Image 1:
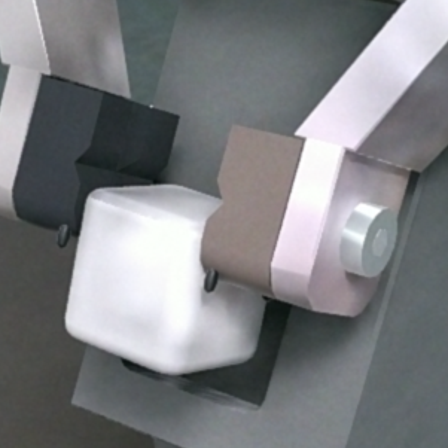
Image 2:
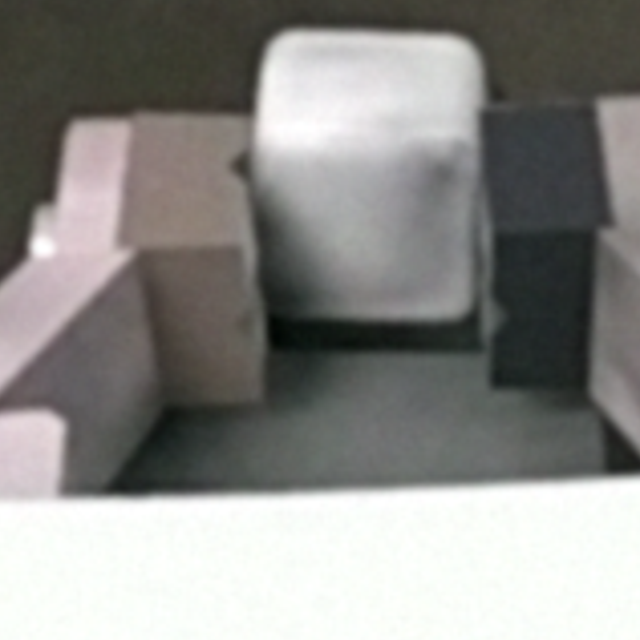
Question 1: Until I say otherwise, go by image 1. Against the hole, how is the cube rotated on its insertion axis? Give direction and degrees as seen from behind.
Clockwise 2°
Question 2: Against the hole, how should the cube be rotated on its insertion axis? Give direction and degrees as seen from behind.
Anticlockwise 2°
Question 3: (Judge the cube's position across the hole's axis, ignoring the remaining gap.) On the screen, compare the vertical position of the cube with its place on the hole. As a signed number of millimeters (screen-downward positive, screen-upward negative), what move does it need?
+4.1 mm
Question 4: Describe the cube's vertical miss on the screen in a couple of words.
Too far up
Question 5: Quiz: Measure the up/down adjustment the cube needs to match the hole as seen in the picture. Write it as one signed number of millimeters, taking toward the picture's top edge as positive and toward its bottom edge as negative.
-4.1 mm
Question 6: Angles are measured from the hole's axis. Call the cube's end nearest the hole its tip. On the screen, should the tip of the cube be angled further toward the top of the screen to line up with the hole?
No
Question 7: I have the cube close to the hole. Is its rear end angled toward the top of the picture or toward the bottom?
Bottom
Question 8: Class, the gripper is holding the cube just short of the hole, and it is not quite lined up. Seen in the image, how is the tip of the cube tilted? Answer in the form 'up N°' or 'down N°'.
up 10°
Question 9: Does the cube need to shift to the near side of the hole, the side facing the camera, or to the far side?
far
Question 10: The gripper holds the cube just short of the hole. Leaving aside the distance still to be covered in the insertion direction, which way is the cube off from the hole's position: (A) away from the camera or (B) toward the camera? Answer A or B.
B
